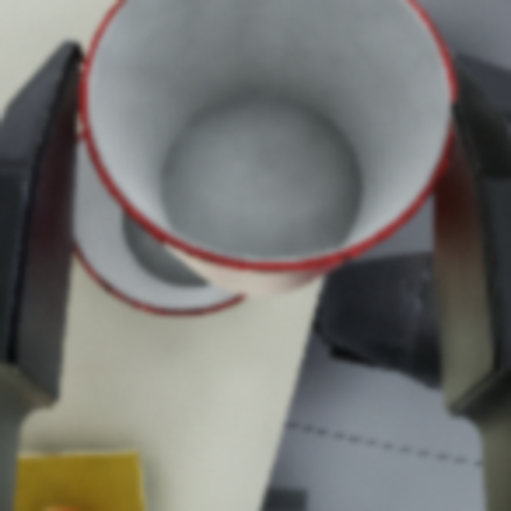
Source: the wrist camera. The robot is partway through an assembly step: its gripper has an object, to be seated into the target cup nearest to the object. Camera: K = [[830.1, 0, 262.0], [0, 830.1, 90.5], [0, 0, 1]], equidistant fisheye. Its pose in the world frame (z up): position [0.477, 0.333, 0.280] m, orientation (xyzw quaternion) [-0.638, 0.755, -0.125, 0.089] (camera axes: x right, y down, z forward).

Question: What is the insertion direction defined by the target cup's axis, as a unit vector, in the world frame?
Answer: [0.00, 0.00, -1.00]
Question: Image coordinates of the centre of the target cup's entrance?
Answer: (181, 192)
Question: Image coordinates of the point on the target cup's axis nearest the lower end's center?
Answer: (175, 175)
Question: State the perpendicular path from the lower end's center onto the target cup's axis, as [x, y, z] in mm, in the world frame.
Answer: [9.4, 15.2, 0.0]
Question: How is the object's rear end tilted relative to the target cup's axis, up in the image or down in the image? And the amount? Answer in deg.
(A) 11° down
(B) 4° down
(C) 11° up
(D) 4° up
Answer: C
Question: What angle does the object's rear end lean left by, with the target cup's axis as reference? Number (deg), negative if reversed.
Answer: 0
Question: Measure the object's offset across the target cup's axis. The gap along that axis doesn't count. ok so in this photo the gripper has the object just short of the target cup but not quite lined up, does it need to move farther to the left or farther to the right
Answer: farther to the left
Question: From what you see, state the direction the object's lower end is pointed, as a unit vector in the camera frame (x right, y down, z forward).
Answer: [-0.03, 0.48, 0.88]
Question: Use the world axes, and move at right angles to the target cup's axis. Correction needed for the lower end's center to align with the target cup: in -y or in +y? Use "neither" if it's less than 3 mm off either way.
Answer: +y
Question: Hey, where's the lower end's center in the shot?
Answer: (259, 209)
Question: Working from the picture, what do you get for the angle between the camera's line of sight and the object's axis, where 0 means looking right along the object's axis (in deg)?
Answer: 20°
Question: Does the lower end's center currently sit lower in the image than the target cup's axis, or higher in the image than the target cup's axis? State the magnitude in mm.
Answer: Lower, 6.6 mm
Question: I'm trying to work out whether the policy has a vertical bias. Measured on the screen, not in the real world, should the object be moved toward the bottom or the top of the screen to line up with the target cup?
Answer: Top
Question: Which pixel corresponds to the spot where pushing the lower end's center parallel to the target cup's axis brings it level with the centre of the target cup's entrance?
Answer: (257, 223)
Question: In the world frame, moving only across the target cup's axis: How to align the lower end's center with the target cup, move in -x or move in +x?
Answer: +x
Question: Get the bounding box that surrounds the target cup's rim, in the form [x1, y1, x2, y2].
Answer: [68, 83, 296, 308]
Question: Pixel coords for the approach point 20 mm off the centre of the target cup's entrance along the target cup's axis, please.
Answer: (174, 173)
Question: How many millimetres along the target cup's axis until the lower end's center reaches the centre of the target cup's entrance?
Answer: Unclear when looking along the axis: about 16 to 35 mm. A look from the side would settle it.
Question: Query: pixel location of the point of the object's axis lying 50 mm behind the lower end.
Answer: (270, 85)
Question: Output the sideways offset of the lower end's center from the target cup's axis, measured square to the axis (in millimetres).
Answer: 17.9 mm
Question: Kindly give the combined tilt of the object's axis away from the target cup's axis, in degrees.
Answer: 11°
